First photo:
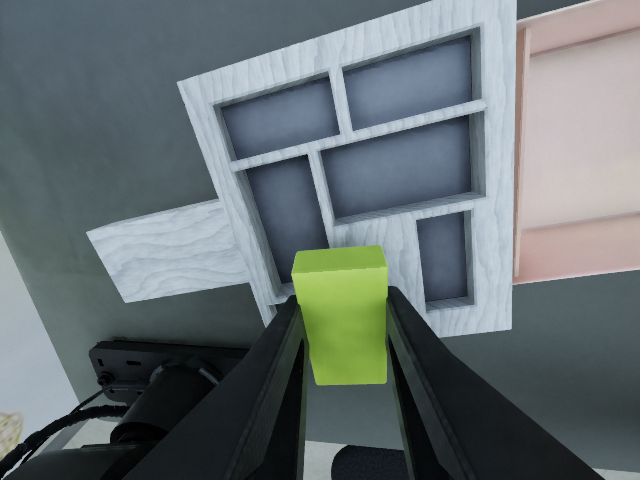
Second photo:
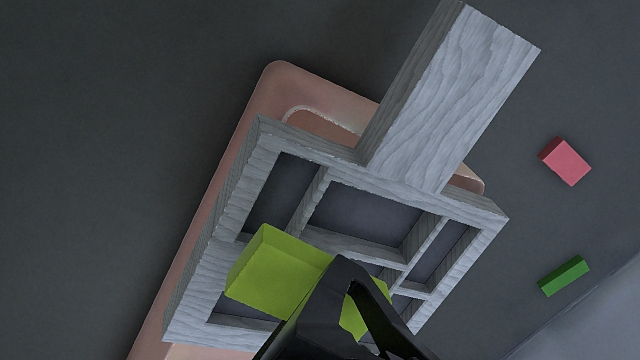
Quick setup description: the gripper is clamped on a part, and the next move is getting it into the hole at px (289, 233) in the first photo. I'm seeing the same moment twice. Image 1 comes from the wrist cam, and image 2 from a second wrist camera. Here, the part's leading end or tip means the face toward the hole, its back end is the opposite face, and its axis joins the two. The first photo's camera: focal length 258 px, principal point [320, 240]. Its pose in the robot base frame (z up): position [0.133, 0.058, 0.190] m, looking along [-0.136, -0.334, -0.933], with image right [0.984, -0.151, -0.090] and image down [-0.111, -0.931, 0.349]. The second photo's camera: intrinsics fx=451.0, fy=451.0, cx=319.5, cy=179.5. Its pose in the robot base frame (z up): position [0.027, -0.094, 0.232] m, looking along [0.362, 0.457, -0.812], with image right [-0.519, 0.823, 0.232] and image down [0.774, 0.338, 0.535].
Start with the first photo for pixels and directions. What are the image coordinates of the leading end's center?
[344, 309]
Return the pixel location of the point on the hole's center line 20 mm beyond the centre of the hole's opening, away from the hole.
[278, 251]
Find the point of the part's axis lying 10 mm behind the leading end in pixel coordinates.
[345, 330]
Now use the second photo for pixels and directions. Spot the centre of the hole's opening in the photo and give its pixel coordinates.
[373, 227]
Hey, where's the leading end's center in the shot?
[308, 277]
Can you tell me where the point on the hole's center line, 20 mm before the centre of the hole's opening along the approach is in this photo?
[389, 258]
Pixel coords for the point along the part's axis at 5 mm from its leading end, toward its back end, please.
[309, 286]
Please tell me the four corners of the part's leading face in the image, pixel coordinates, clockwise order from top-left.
[263, 220], [387, 281], [346, 326], [226, 272]
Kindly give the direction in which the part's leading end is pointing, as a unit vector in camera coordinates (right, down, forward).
[-0.07, -0.48, 0.87]
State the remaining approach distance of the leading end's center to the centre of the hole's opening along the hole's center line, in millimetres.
19.9 mm
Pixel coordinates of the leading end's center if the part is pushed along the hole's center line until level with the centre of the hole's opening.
[298, 245]
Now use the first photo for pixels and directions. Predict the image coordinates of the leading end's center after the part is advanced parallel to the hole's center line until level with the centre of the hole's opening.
[344, 283]
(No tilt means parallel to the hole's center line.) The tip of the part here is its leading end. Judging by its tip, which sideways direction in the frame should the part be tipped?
Right
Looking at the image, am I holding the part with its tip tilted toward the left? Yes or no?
Yes
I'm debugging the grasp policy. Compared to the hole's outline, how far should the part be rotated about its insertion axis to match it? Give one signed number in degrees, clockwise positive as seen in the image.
-7°
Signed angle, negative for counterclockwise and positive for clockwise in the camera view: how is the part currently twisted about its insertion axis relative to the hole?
7°
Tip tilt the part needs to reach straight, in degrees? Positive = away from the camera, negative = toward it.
+9°
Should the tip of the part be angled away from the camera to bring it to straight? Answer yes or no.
yes
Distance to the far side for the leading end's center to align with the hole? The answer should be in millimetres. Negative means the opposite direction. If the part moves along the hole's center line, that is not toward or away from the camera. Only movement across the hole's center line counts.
-17.9
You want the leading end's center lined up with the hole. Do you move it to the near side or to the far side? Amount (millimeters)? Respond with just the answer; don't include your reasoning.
near side, 17.9 mm
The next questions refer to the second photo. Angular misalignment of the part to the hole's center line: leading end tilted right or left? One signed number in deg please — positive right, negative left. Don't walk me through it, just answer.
7
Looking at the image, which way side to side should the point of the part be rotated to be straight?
Left
